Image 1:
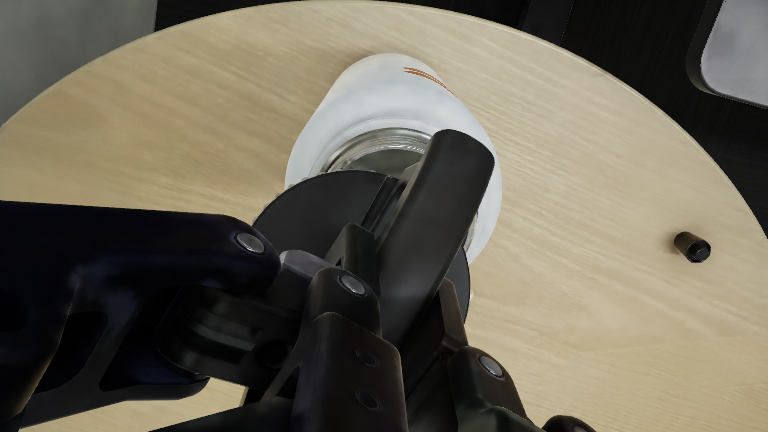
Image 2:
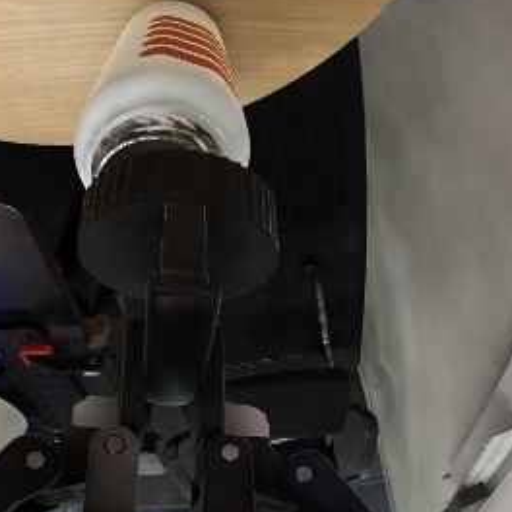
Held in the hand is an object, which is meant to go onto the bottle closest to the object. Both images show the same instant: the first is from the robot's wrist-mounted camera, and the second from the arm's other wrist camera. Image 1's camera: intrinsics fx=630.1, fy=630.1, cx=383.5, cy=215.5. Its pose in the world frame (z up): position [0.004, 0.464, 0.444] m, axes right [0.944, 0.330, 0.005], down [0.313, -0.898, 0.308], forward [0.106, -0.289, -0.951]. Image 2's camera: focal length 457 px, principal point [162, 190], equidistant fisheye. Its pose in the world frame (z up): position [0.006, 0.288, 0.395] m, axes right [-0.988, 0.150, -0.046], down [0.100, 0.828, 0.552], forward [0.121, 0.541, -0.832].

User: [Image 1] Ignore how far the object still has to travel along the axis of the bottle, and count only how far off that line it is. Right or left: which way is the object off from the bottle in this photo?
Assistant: It's off to the left.

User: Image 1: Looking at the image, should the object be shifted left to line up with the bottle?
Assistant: No

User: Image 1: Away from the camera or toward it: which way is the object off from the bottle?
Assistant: away

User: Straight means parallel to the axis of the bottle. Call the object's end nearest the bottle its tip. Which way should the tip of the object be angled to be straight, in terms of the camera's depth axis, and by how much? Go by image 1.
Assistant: Toward the camera, 15.5°
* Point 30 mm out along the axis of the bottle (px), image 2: [152, 238]
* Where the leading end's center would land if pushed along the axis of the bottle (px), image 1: [352, 243]
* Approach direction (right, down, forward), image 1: [0.00, -0.31, 0.95]
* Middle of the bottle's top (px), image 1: [394, 223]
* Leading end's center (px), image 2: [179, 213]
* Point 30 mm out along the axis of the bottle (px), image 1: [396, 253]
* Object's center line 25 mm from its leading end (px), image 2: [176, 274]

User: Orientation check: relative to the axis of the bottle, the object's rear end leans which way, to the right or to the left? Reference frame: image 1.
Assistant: Right

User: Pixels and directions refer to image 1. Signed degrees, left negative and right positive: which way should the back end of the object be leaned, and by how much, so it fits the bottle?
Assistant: -8.4°
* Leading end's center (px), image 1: [347, 279]
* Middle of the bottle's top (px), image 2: [157, 194]
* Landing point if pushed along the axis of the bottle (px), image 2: [180, 168]
